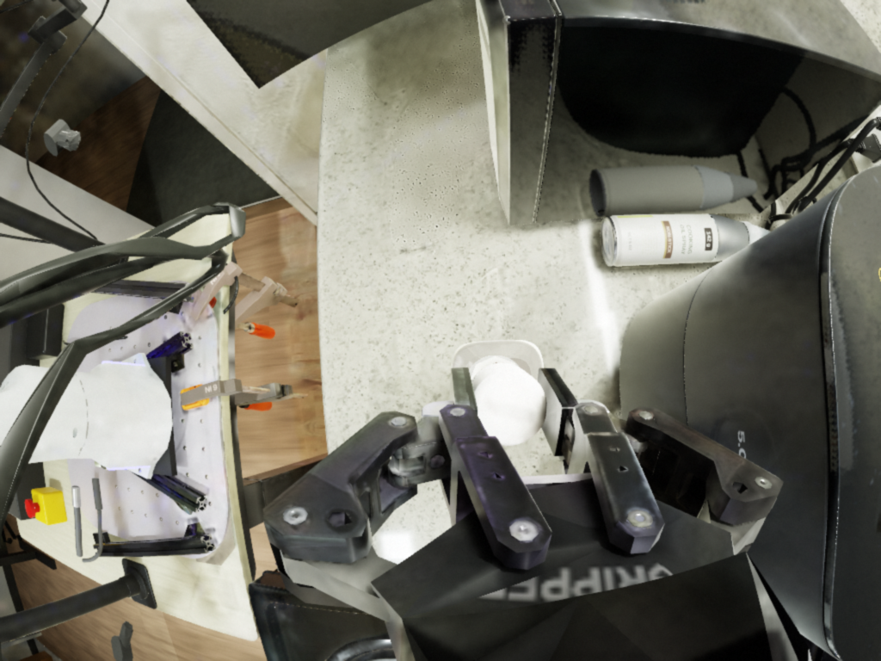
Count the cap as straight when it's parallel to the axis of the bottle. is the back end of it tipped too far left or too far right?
right
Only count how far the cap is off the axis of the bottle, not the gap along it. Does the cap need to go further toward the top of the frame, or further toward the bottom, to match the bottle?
Further toward the top
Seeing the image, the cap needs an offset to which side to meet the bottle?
The left
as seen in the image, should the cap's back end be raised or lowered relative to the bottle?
it should be raised.
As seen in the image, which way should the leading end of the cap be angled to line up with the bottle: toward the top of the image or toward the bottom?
bottom
